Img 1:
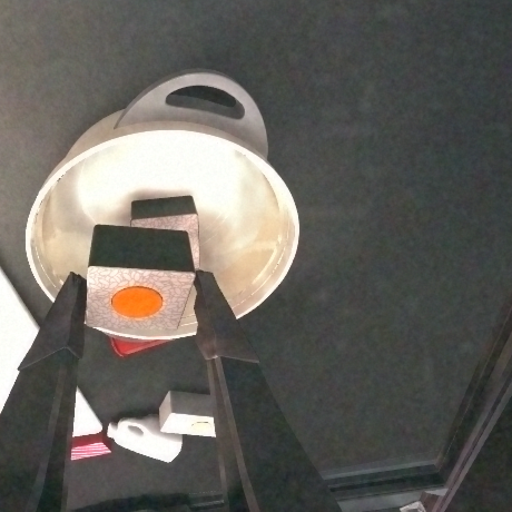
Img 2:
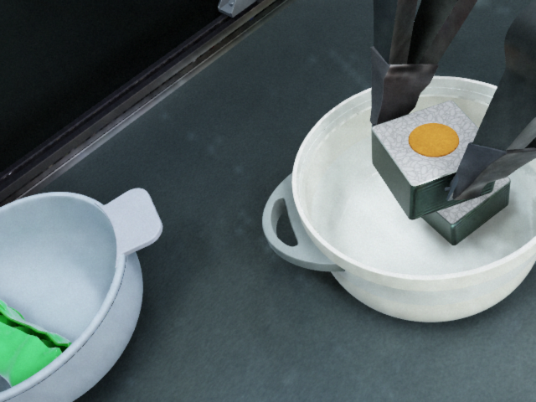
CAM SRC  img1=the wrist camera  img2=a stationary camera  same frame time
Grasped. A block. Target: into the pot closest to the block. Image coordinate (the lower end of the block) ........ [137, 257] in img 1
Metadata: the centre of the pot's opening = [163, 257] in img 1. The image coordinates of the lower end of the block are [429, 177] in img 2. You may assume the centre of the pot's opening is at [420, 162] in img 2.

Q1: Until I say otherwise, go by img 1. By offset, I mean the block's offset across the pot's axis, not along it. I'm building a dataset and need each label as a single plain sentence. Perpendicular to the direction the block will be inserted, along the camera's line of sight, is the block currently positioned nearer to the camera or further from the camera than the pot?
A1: It is positioned nearer to the camera.
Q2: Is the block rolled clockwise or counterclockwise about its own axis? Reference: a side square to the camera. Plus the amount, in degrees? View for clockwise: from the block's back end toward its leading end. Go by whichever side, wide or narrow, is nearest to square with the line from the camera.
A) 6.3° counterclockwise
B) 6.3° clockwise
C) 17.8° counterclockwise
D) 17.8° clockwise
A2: B
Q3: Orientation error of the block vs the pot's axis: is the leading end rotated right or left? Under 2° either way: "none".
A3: none
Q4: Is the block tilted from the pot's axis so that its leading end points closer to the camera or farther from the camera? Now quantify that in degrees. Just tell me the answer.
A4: Closer, 5.8°
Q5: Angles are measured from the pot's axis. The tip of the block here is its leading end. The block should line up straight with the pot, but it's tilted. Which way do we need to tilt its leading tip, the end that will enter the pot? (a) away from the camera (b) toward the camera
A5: a
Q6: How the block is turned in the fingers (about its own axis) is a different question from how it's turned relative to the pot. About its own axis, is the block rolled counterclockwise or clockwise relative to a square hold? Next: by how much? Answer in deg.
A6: Clockwise, 8.4°
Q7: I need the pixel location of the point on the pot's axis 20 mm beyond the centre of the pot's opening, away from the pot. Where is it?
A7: [167, 294]
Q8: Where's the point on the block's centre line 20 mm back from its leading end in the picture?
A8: [137, 299]
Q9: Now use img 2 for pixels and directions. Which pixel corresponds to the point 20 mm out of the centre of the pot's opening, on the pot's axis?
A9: [419, 130]
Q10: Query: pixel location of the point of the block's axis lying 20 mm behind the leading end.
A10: [433, 142]
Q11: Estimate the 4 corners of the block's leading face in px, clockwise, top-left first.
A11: [370, 162], [446, 137], [494, 193], [410, 222]
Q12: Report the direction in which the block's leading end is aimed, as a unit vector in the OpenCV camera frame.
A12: [0.16, 0.65, 0.75]
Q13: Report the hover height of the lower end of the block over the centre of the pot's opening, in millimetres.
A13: 3.3 mm
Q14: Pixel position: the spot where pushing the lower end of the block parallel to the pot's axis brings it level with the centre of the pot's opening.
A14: [429, 182]
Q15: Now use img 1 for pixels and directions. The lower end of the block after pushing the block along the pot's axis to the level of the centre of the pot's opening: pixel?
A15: [137, 252]
